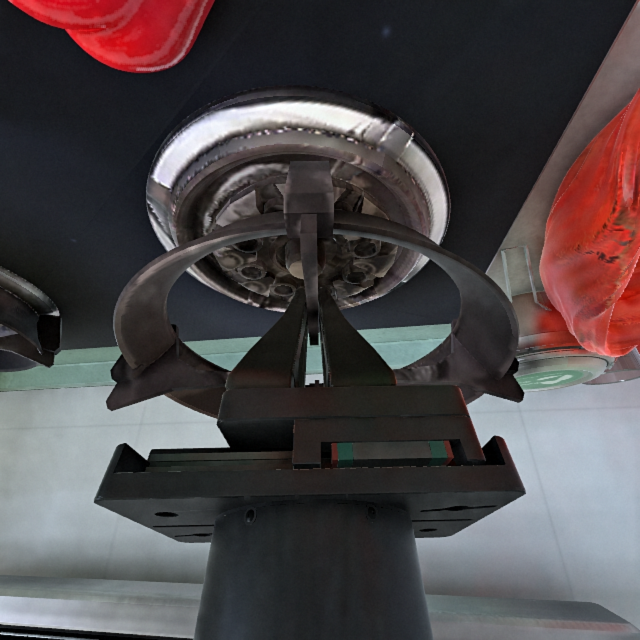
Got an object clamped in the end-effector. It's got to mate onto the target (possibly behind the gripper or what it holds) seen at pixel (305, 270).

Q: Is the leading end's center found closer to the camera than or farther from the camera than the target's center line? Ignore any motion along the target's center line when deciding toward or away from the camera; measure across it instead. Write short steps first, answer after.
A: Leading end at x=315, y=321, target at x=305, y=270
Gap along the axis ≈ 44.6 mm
Pushed straight on, it lands at x=315, y=272
Its miss has a component of 1.8 px farther from the camera
Scale that way ≈ 0.73 px/mm
Offset = 1.8 / 0.73 = 2.5 mm
Answer: Farther
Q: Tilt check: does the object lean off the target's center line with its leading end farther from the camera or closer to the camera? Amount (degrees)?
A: 8° farther
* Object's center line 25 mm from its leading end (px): x=315, y=351
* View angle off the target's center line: 54°
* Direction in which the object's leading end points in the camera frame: [-0.02, -0.82, 0.57]
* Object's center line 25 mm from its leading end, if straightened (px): x=315, y=353
